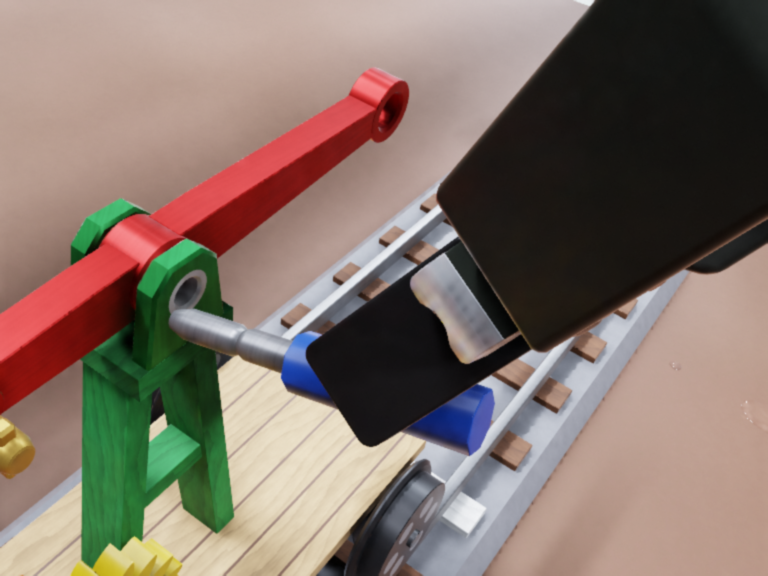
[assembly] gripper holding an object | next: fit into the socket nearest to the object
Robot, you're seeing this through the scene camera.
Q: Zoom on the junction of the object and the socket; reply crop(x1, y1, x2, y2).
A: crop(80, 210, 340, 470)
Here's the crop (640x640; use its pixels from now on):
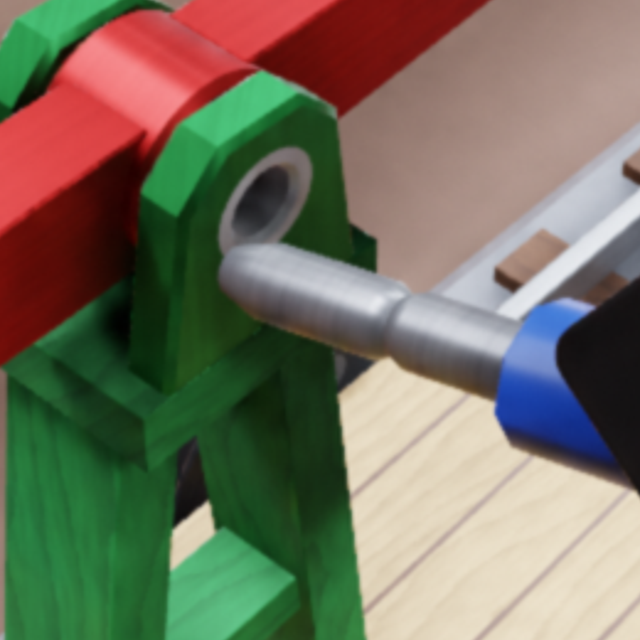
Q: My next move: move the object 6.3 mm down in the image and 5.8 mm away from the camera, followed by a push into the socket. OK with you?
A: No. That move goes the wrong way. Swing the object's back end 12° down in the image and 7° away from the camera, pivoting on its leading end. Move the object 6.3 mm up in the image and 5.8 mm away from the camera. Then guide it straight in.
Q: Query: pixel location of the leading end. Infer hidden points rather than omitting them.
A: [234, 269]
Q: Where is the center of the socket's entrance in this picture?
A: [264, 204]
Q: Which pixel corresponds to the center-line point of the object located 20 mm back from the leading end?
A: [422, 332]
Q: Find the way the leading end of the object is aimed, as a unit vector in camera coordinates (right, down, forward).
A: [-0.88, -0.25, 0.40]
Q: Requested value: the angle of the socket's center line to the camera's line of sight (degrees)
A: 60°
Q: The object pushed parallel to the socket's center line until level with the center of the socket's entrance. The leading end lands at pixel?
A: [196, 244]
